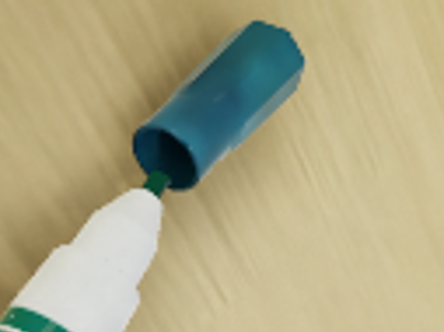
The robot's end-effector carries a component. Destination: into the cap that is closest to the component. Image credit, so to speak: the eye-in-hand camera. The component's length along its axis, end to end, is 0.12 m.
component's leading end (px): [164, 173]
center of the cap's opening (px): [164, 159]
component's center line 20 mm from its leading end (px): [107, 259]
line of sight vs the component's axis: 53°
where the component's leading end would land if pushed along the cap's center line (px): [176, 161]
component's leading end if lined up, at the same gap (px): [151, 172]
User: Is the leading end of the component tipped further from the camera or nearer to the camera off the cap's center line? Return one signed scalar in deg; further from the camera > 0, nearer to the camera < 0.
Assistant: 1
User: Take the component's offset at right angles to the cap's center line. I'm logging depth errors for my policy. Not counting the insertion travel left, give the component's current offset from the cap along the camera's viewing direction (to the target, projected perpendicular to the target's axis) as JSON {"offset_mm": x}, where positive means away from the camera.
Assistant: {"offset_mm": -2.2}
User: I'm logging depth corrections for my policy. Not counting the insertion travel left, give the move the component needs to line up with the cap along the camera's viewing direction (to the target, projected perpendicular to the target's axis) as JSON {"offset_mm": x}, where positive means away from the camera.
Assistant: {"offset_mm": 2.2}
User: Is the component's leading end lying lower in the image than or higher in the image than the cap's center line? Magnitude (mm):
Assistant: 1.8 mm lower
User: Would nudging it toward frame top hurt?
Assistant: No
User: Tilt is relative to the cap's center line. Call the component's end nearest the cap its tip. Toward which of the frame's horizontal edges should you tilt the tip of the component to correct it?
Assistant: Toward the bottom edge
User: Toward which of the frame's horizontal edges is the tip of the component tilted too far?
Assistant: Toward the top edge
